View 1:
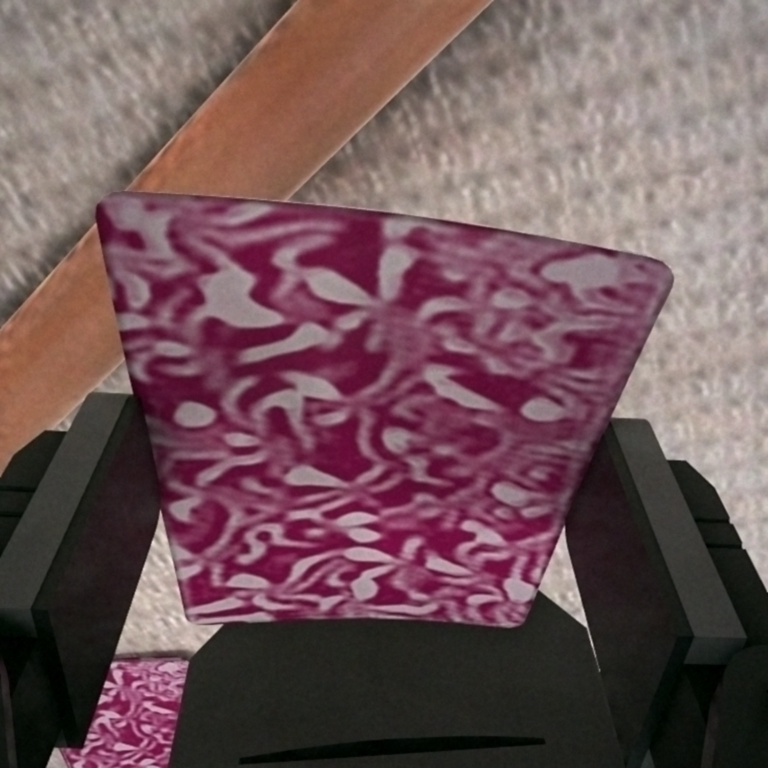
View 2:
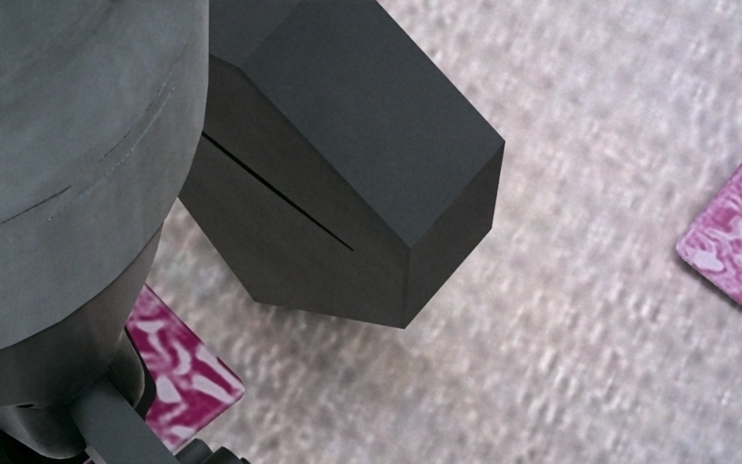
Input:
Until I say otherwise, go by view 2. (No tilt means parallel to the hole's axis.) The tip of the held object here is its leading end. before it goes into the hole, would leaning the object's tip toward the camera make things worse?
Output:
no
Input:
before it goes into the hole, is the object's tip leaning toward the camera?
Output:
no
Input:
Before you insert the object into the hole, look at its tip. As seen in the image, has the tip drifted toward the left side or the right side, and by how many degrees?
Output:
The right side, 10 degrees
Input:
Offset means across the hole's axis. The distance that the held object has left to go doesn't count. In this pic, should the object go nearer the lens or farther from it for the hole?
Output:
Nearer
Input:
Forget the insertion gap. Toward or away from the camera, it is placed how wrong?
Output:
Too far away from the camera
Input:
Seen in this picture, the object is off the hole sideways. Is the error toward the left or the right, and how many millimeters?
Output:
Toward the right, 3.9 mm
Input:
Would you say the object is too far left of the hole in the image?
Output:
No
